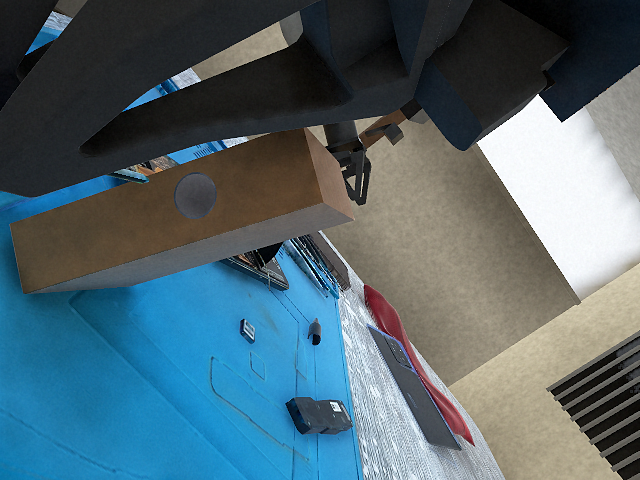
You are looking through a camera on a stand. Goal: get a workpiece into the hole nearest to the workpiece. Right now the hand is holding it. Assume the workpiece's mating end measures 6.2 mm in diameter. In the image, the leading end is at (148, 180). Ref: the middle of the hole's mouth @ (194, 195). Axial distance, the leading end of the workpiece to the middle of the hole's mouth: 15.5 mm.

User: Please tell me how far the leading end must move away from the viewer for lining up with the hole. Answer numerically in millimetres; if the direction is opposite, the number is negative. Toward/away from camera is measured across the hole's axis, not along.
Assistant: -4.9

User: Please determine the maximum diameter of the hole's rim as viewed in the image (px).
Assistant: 43 px

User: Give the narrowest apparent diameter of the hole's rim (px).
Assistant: 39 px

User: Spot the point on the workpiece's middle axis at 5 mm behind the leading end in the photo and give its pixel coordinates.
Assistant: (136, 177)

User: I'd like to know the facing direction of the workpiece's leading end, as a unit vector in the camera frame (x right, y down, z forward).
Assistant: [0.23, 0.03, 0.97]

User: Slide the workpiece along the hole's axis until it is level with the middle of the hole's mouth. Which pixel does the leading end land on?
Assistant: (180, 189)

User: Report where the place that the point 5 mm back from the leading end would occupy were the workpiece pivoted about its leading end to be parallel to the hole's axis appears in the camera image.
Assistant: (136, 176)

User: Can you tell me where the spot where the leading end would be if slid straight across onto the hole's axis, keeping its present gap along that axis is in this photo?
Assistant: (164, 186)
